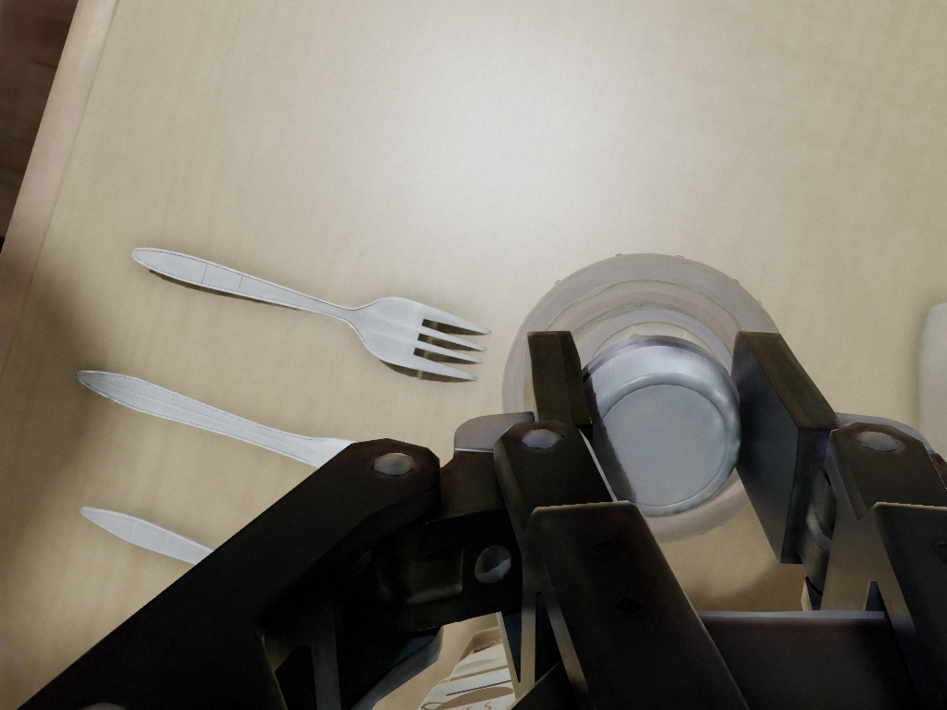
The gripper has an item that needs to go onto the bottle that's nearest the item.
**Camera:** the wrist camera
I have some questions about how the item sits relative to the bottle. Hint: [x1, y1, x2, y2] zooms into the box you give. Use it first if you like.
[520, 250, 820, 550]
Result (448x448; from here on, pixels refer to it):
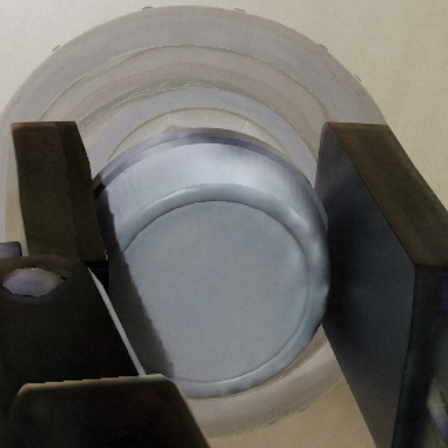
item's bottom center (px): [195, 252]
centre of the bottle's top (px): [197, 213]
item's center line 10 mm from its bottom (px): [208, 288]
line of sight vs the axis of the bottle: 1°
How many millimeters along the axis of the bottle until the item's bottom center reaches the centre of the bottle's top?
Hard to tell when looking along the axis: about 1 to 19 mm. A look from the side would settle it.
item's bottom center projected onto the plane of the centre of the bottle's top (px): [194, 252]
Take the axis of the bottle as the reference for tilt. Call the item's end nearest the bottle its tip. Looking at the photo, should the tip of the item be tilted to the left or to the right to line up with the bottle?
To the right.
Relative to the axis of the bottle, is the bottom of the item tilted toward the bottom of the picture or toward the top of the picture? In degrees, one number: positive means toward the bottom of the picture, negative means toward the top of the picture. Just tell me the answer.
-22
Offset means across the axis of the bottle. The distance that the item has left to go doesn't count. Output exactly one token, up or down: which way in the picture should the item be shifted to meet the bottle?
up
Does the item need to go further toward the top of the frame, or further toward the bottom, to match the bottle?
Further toward the top
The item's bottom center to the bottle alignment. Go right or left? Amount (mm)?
0.4 mm right
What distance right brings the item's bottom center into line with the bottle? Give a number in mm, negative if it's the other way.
0.4
